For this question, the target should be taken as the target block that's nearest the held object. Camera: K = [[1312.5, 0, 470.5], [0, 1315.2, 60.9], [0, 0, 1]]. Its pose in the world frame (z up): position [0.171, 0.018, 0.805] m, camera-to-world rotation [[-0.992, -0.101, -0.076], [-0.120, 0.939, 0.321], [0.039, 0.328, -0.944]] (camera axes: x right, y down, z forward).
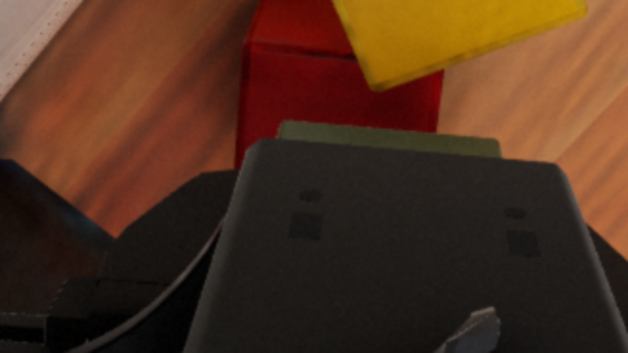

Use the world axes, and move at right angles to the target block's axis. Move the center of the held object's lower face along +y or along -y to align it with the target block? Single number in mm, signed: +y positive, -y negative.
-1.9
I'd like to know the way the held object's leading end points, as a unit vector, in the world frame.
[0.01, 0.00, -1.00]
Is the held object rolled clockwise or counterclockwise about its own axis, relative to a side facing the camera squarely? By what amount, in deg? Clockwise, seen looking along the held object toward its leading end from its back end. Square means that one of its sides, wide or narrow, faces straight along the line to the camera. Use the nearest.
Clockwise, 3 degrees
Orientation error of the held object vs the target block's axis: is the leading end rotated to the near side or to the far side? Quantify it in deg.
0 degrees
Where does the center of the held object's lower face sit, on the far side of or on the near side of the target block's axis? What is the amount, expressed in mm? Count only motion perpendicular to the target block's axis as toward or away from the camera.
Far side, 1.9 mm
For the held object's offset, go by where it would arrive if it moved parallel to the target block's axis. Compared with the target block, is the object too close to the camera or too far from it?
Too far
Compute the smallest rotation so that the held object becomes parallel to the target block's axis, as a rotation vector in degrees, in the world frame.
[0, 0, 0]
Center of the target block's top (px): [335, 144]
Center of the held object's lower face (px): [381, 227]
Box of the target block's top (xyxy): [228, 42, 445, 241]
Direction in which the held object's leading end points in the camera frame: [-0.04, -0.33, 0.94]
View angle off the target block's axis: 23 degrees
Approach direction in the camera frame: [-0.04, -0.33, 0.94]
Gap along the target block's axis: 22.3 mm
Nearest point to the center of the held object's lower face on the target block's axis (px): [325, 209]
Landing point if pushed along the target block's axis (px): [385, 161]
